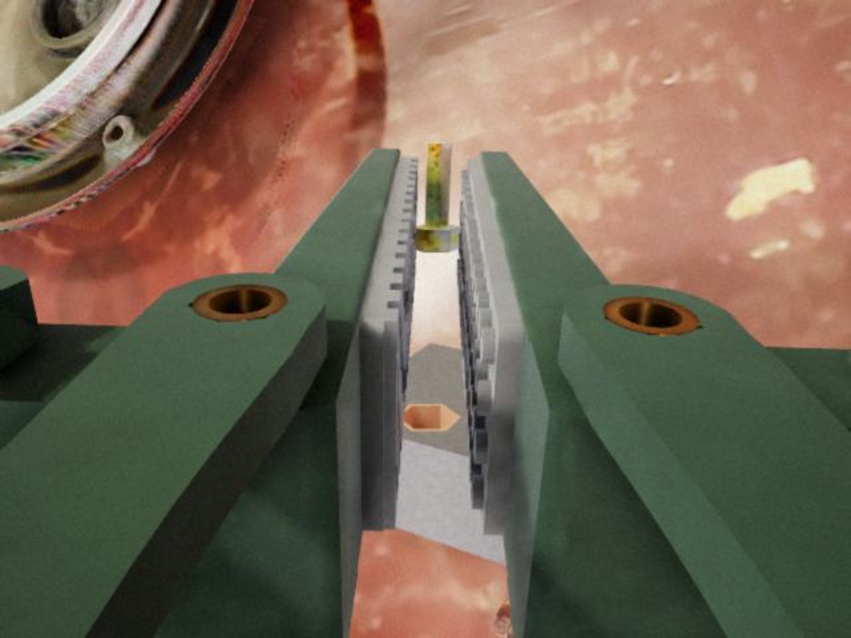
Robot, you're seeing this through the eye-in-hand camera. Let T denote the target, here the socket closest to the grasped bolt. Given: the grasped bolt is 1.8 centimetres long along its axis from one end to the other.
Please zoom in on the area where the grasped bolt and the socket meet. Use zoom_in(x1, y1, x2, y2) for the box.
zoom_in(190, 0, 700, 510)
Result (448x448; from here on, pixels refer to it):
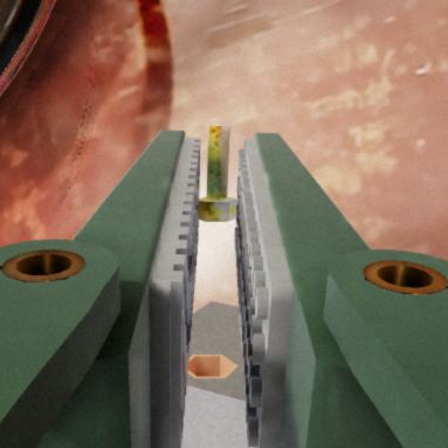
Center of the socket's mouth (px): (208, 366)
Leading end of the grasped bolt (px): (216, 218)
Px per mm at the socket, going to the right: 4.8
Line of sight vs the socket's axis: 61.5 deg
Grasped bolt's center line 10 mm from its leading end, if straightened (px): (215, 167)

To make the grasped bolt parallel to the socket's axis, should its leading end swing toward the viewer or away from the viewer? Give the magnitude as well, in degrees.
5.1 deg away

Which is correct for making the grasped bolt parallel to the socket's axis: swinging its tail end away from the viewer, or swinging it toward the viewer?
Toward

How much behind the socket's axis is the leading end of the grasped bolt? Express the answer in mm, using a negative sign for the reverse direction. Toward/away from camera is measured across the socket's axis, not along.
+3.1

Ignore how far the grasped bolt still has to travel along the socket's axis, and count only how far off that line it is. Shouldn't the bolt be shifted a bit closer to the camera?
Yes
